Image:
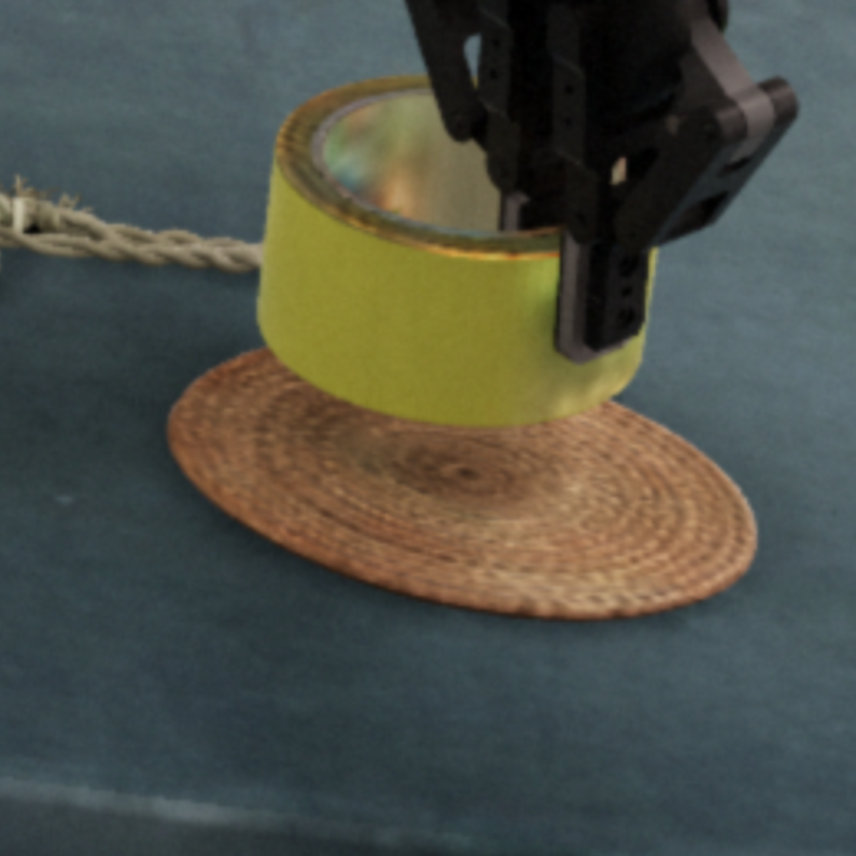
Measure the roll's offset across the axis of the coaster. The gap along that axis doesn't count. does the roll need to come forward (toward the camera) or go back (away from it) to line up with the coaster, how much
forward, 16 mm
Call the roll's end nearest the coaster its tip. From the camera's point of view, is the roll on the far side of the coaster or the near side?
The far side
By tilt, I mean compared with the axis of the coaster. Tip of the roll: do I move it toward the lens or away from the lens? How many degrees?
Toward the lens, 7°
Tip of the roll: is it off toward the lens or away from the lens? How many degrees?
Away from the lens, 7°
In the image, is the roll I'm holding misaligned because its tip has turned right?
Yes
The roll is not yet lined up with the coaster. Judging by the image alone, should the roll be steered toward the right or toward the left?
Toward the right
